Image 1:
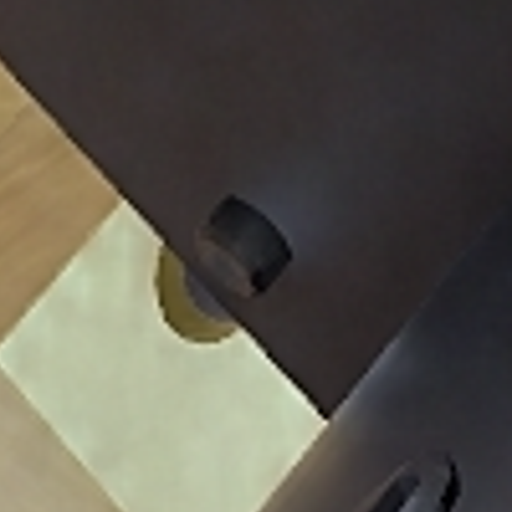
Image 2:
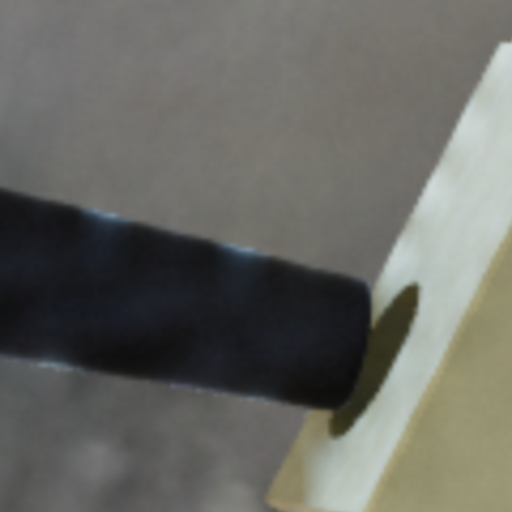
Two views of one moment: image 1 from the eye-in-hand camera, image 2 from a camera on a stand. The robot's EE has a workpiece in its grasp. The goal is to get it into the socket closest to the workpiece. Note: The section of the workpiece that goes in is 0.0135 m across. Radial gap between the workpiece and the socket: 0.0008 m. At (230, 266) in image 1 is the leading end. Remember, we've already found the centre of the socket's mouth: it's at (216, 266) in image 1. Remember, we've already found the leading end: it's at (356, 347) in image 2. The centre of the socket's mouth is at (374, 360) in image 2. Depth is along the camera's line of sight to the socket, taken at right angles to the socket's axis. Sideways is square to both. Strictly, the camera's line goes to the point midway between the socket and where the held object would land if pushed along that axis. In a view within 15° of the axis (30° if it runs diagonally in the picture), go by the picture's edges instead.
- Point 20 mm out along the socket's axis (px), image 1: (334, 267)
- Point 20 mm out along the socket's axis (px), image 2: (172, 250)
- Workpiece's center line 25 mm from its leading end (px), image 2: (72, 288)
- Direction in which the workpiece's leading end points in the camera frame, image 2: [0.96, 0.18, 0.21]
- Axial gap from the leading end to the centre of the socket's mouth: 1.9 mm
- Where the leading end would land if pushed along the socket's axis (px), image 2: (375, 357)
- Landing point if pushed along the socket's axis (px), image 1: (219, 266)
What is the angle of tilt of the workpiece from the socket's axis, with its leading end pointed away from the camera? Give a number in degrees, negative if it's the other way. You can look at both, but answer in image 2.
-1
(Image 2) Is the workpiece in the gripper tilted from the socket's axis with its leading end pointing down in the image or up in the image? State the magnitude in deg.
Up, 17 deg
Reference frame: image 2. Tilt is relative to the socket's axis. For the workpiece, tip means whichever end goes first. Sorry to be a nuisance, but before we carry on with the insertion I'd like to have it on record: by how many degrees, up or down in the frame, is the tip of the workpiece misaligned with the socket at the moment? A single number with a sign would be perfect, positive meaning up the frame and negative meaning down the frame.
+17°
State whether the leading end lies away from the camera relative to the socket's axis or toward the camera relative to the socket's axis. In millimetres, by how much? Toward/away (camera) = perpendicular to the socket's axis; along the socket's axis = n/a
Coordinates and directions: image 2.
Away, 0.3 mm
